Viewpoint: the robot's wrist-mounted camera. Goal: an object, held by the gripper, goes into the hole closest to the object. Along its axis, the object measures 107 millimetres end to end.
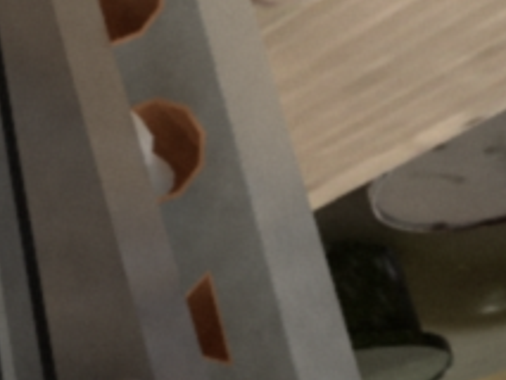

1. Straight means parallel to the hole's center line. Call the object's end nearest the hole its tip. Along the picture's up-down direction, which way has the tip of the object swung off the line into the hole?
Upward
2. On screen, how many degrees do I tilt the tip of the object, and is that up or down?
6°, down
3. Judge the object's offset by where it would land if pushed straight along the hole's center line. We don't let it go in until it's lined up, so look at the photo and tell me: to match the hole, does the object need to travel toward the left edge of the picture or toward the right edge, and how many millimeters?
Toward the left edge, 0.9 mm
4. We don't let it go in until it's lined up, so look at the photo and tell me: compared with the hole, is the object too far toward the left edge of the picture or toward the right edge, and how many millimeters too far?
Toward the right edge, 0.9 mm
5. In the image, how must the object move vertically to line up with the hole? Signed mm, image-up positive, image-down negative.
+4.1 mm
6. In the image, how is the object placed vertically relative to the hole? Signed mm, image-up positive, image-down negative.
-4.1 mm
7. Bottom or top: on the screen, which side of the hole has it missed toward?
bottom
